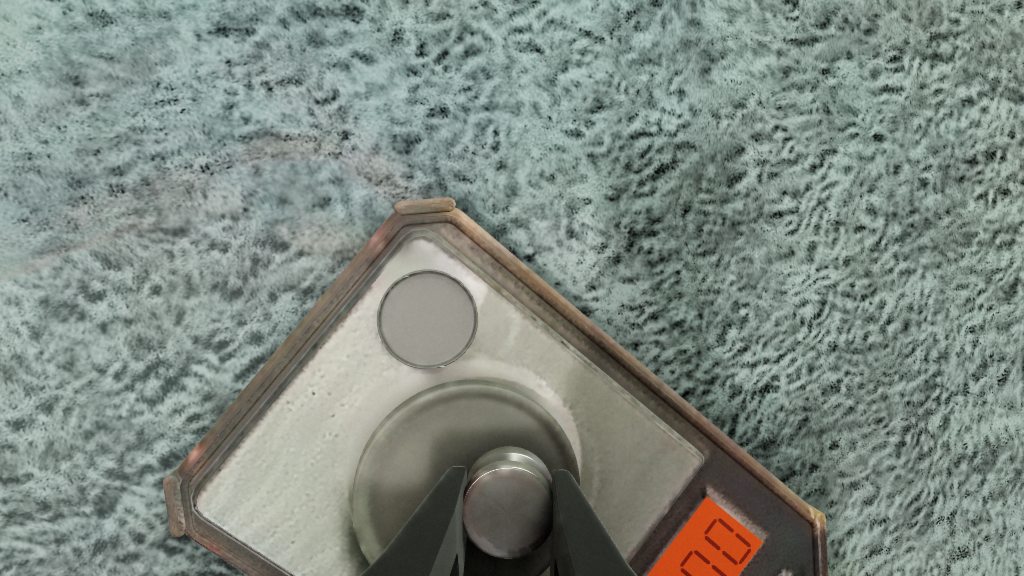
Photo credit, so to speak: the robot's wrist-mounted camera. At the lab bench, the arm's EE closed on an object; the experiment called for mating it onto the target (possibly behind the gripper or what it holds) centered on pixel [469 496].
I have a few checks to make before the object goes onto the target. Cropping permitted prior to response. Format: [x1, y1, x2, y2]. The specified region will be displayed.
[250, 126, 700, 576]
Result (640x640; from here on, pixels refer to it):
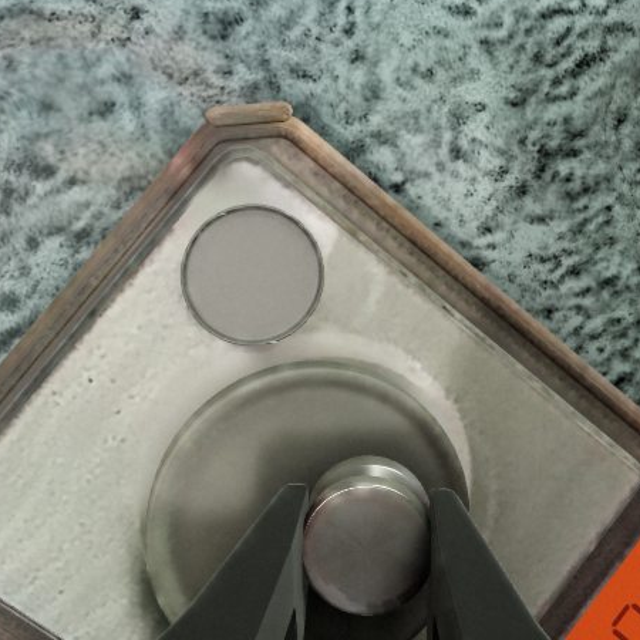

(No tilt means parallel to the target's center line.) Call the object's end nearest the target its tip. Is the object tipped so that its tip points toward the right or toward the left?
Its tip points toward the right.

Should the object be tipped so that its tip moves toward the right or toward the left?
Its tip should move toward the left.

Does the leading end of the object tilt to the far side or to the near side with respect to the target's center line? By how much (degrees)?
Far side, 5°

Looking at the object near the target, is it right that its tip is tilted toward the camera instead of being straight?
No
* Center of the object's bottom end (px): [369, 515]
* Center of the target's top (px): [312, 527]
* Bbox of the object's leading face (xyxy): [307, 454, 430, 575]
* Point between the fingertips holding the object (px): [368, 522]
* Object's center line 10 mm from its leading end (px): [366, 547]
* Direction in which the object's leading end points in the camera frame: [0.02, -0.05, 1.00]
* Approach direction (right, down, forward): [-0.18, -0.06, 0.98]
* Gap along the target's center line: 3.5 mm
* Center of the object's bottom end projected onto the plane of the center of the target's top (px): [364, 504]
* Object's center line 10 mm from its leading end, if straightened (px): [383, 548]
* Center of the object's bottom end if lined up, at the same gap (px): [315, 538]
